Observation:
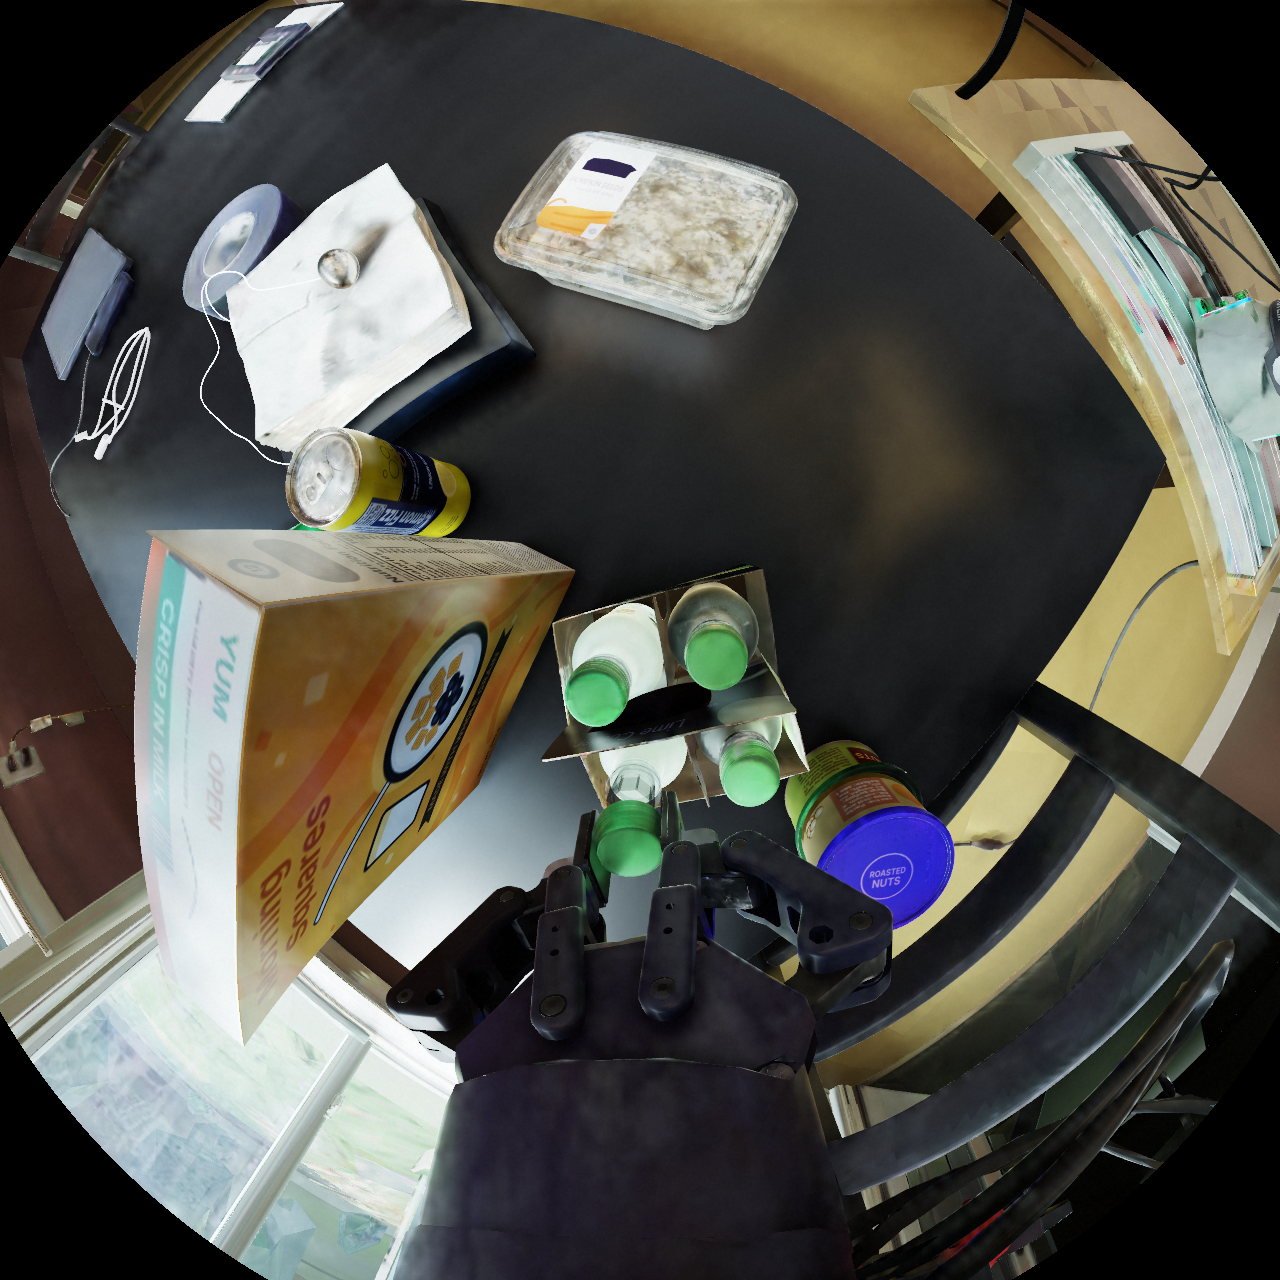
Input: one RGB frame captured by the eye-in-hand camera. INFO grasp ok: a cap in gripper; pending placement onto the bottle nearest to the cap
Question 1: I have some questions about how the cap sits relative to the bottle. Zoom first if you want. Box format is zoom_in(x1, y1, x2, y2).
zoom_in(570, 760, 700, 890)
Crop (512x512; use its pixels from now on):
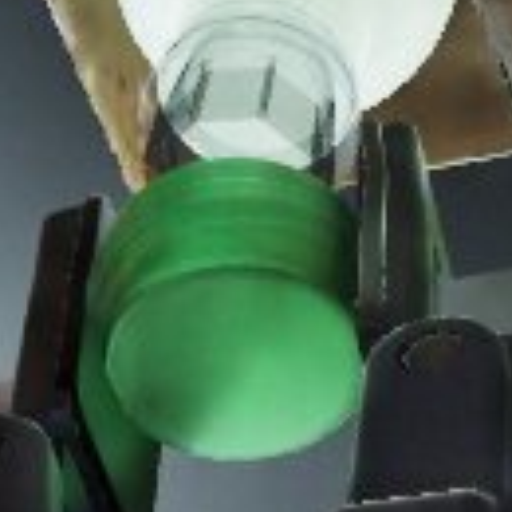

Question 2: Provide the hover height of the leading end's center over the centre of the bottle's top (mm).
22

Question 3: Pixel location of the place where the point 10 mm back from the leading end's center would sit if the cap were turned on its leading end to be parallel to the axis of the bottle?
[224, 308]

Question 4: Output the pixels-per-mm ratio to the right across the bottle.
9.2

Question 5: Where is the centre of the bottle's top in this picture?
[235, 190]

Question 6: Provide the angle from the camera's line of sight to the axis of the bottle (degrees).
29

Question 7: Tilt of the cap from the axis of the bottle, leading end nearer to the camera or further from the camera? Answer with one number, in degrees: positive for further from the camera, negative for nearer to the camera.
-4

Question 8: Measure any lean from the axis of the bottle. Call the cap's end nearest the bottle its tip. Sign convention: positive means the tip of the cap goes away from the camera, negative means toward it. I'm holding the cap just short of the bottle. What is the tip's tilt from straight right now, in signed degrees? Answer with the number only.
-4

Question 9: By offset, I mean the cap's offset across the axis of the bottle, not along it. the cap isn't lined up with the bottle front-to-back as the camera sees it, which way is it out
forward, toward the camera

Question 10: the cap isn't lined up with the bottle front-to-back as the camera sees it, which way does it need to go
back, away from the camera

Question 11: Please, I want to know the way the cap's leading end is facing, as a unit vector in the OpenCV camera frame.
[-0.04, -0.26, 0.96]

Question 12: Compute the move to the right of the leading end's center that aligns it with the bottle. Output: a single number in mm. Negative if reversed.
-1

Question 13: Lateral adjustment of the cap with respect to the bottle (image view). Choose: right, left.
Left

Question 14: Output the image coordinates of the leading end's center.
[235, 256]

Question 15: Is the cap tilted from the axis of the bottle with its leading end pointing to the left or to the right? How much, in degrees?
8 degrees left

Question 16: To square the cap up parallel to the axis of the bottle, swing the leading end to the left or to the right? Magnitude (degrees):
8 degrees right

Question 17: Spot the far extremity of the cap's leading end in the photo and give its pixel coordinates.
[212, 356]

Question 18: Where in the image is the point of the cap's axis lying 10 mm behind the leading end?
[237, 317]

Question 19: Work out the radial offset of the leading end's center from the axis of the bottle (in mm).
5
